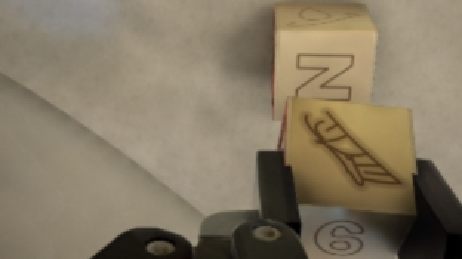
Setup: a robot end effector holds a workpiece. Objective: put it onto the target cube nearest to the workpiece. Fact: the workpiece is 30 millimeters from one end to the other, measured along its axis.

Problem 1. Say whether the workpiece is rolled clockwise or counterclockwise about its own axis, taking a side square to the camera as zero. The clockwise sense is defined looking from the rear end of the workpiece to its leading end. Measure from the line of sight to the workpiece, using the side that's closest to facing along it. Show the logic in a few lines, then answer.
Across its leading end, its midline runs from (280, 131) to (395, 142)
Square to the camera, that would run from (279, 137) to (397, 136)
So it's rolled about 11° clockwise
So: clockwise
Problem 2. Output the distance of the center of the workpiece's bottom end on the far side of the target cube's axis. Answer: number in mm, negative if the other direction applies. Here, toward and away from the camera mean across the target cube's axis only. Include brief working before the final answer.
Leading end at (338, 137), target cube at (324, 77)
Gap along the axis ≈ 35.2 mm
Pushed straight on, it lands at (326, 84)
Its miss has a component of 7.4 px farther from the camera
Scale that way ≈ 3.11 px/mm
Offset = 7.4 / 3.11 = 2.4 mm
So: +2.4
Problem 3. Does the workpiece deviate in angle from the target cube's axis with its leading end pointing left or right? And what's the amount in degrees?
10° right
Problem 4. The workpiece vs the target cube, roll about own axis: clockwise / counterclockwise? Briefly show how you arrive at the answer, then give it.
Across its leading end, its midline runs from (280, 131) to (395, 142)
Matched to the target cube, that would run from (279, 134) to (396, 139)
So it's rolled about 5° clockwise
So: clockwise
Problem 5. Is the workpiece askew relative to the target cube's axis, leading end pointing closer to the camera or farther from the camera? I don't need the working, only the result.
closer
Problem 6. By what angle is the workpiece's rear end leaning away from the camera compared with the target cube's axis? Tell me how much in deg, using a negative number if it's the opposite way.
+26
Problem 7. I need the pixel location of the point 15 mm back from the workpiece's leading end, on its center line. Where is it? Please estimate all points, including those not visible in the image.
(338, 187)
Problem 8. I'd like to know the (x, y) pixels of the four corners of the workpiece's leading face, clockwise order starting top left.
(287, 94), (411, 107), (382, 174), (273, 163)
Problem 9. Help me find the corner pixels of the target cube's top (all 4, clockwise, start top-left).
(275, 28), (378, 30), (369, 124), (272, 122)
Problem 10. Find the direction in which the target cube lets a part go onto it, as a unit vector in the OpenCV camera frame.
[0.01, -0.43, 0.90]
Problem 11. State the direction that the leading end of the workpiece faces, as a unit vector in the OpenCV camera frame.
[0.06, -0.80, 0.60]
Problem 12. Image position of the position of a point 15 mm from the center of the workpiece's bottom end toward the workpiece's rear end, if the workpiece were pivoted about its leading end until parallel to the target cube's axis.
(344, 165)
